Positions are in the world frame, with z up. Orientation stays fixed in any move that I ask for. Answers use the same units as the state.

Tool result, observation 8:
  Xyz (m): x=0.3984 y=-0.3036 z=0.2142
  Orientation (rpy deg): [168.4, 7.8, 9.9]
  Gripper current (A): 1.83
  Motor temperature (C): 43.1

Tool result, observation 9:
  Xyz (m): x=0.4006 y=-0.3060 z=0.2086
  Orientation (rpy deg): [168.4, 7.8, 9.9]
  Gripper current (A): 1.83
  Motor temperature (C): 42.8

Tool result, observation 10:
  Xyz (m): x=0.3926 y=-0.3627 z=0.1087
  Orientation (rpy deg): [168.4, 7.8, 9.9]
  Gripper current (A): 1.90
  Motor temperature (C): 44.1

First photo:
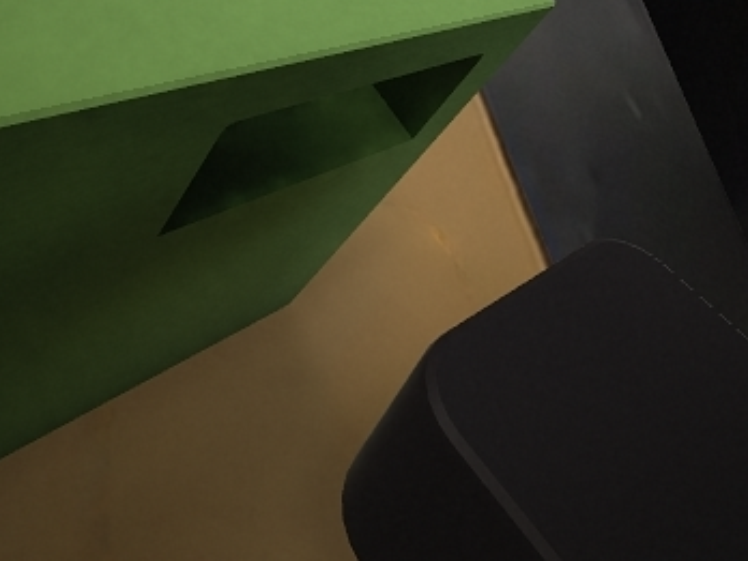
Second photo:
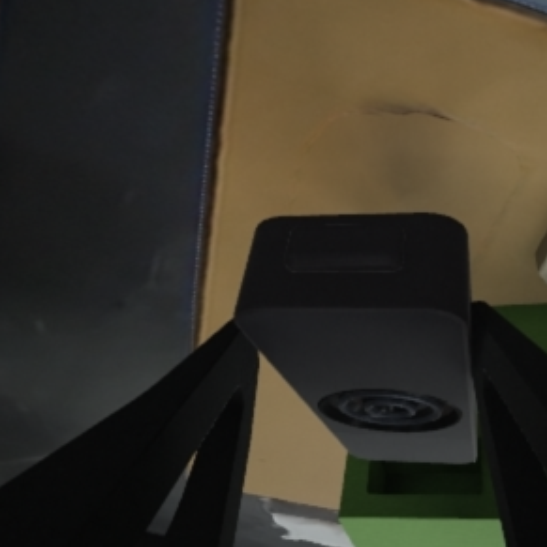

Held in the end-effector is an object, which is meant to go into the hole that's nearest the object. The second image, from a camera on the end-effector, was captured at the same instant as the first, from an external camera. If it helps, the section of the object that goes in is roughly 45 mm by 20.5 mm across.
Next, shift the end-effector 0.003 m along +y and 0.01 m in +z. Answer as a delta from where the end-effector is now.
x=0.0000 y=0.0030 z=0.0100
